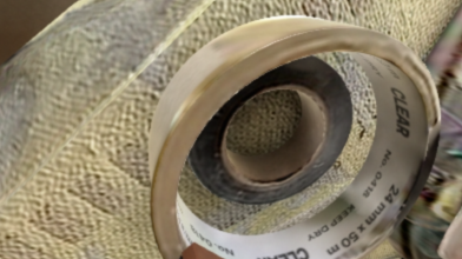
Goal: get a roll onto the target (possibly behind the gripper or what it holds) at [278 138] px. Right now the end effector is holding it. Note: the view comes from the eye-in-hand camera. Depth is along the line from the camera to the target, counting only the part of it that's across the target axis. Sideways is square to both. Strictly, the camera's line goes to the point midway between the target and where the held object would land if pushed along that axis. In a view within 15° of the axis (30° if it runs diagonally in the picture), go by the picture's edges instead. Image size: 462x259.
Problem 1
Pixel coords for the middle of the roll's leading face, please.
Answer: [284, 148]

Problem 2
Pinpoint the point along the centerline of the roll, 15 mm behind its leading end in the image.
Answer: [301, 170]

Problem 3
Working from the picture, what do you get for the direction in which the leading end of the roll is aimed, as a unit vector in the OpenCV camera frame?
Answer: [-0.37, -0.43, 0.83]

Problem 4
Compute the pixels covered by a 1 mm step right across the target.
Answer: 2.6

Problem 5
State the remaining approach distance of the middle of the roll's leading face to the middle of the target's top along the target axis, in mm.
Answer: 6.6 mm

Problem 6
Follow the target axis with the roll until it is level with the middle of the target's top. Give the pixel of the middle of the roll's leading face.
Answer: [277, 140]

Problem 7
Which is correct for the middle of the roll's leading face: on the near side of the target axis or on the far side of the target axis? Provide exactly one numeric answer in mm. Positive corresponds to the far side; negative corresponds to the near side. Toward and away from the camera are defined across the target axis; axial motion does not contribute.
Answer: 0.3

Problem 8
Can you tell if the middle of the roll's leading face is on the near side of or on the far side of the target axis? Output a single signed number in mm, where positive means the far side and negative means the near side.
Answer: 0.3

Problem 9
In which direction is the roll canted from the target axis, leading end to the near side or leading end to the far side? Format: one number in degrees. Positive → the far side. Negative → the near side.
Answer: 5

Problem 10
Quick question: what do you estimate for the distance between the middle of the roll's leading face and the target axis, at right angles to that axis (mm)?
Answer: 0.8

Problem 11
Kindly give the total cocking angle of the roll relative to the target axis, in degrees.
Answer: 5
